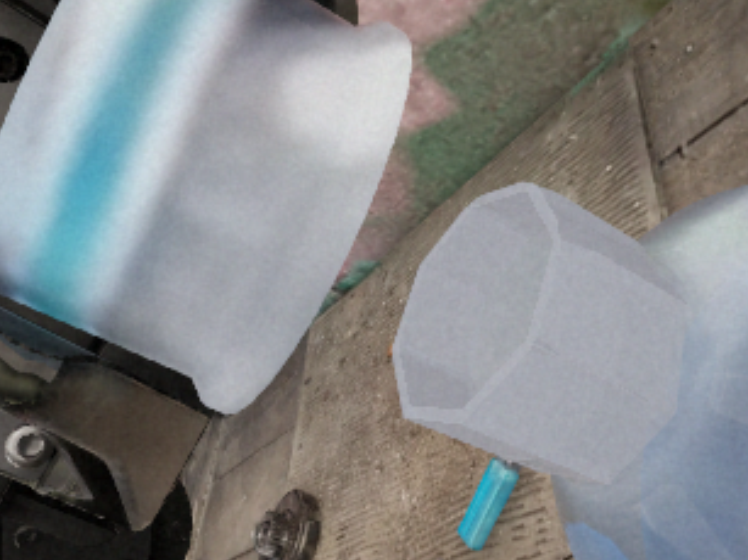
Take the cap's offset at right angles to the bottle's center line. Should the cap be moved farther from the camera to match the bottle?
Yes
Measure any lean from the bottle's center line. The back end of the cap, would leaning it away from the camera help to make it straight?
No
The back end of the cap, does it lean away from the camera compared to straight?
Yes
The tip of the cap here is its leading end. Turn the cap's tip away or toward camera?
away
